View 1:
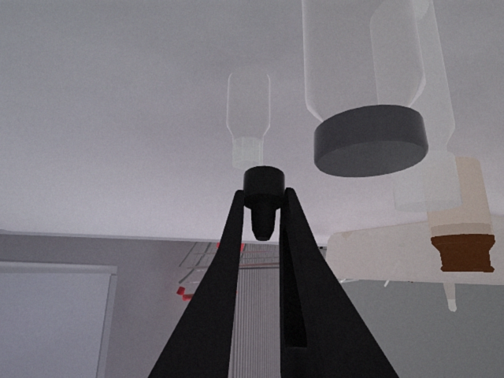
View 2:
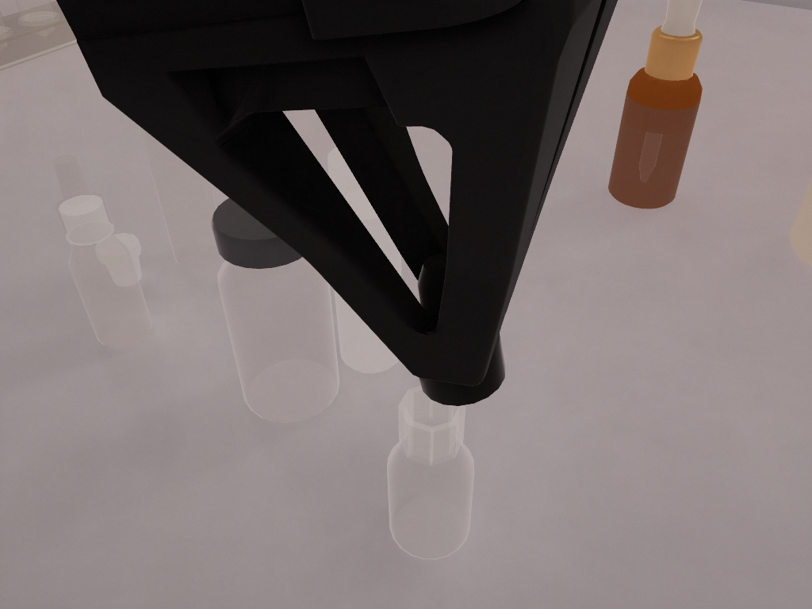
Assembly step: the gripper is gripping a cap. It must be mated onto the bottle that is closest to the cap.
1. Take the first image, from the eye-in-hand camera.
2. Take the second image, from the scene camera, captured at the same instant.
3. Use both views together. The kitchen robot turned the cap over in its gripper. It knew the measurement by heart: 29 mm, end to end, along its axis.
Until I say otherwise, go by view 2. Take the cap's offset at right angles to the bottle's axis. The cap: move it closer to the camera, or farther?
Closer

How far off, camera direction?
5.9 mm too far from the camera.

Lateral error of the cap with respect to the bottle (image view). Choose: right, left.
Right

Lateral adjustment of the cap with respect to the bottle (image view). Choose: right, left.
Left

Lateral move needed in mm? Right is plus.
-6.2 mm

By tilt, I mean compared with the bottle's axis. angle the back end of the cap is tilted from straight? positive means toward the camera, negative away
-3°

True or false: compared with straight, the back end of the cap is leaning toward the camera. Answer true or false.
false

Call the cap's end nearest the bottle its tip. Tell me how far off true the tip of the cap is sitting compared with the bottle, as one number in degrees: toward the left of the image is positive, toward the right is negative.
-11°

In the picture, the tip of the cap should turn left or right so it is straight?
left

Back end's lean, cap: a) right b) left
b
